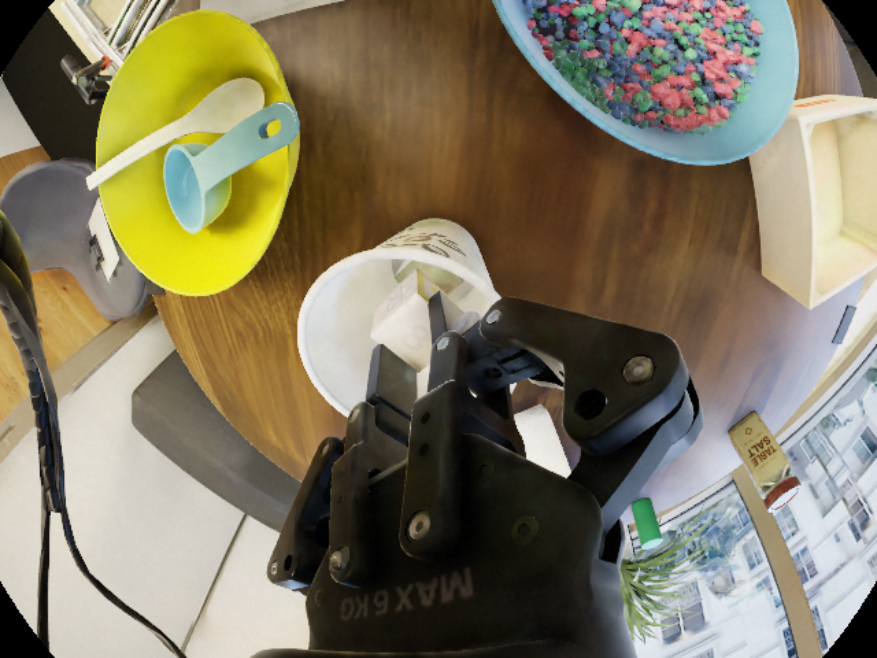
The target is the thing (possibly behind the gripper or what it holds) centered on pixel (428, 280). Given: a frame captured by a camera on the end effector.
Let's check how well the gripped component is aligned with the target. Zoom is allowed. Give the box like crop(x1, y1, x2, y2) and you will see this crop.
crop(330, 220, 480, 370)
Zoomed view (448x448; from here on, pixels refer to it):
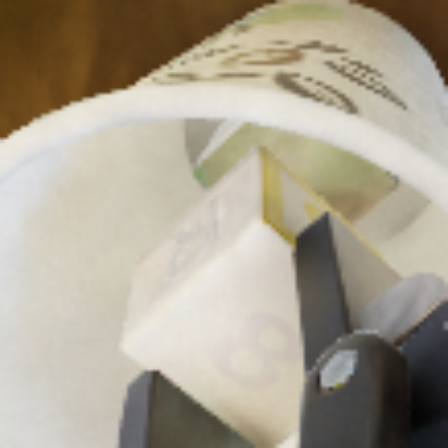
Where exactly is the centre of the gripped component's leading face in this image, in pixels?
[260, 255]
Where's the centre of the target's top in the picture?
[294, 180]
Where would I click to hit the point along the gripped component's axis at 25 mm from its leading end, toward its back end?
[261, 336]
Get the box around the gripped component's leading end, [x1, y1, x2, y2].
[135, 139, 385, 359]
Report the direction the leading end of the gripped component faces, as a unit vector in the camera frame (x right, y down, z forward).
[-0.06, -0.52, 0.85]
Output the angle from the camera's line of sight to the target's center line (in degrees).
24°
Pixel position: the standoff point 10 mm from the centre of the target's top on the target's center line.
[287, 200]
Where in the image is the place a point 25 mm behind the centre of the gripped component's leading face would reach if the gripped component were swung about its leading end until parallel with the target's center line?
[233, 332]
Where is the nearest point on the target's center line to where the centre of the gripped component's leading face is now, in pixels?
[269, 255]
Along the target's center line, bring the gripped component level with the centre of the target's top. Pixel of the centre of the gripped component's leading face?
[286, 180]
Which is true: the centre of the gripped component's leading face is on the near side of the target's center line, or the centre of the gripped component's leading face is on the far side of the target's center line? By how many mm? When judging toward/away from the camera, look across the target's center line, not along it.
Far side, 0.6 mm
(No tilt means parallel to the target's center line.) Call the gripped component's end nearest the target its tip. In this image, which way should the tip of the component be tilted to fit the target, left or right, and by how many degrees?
Right, 9 degrees
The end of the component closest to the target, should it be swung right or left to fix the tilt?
It should be swung right.
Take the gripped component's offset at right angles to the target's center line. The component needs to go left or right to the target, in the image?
Right
